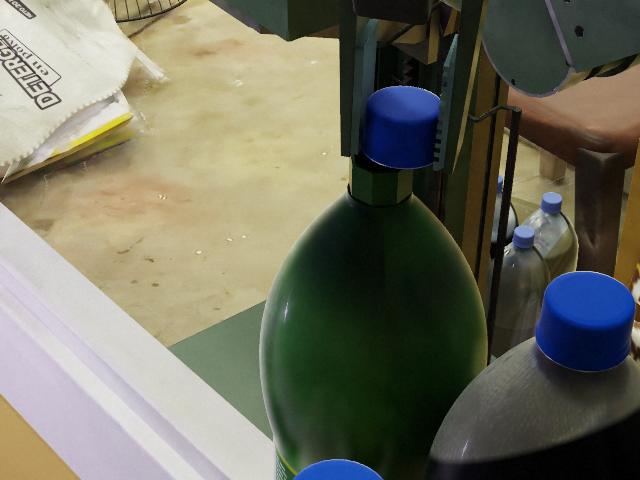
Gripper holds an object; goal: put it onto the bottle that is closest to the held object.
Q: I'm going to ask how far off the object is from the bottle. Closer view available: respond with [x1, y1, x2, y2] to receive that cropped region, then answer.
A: [330, 80, 490, 240]
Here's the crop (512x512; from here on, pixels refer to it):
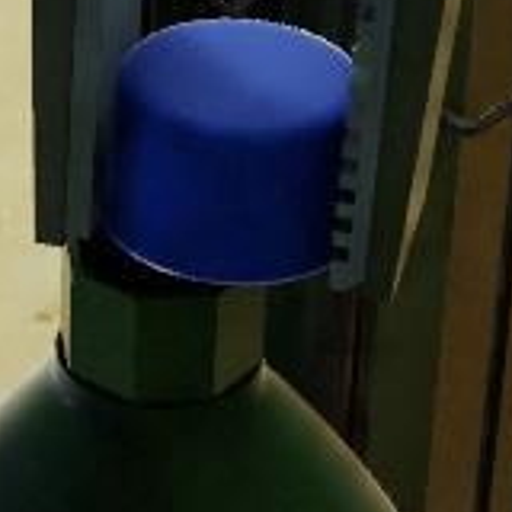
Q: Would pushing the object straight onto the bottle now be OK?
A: No. Move the object 8 mm to the left and 2 mm further from the camera. Then slide it straight on.
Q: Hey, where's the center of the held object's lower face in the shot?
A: (231, 211)
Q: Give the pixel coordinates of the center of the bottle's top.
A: (164, 241)
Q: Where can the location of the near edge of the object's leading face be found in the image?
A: (228, 285)
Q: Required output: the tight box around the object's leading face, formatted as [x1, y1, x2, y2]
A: [98, 141, 363, 285]
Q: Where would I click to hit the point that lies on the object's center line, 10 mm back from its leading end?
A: (237, 138)
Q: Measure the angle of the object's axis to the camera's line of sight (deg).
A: 58
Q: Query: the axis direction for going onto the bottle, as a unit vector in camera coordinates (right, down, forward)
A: [-0.01, 0.79, 0.61]
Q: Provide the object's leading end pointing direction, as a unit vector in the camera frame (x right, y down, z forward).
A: [-0.03, 0.80, 0.60]
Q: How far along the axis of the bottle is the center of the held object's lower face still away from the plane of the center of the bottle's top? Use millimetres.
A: 6 mm
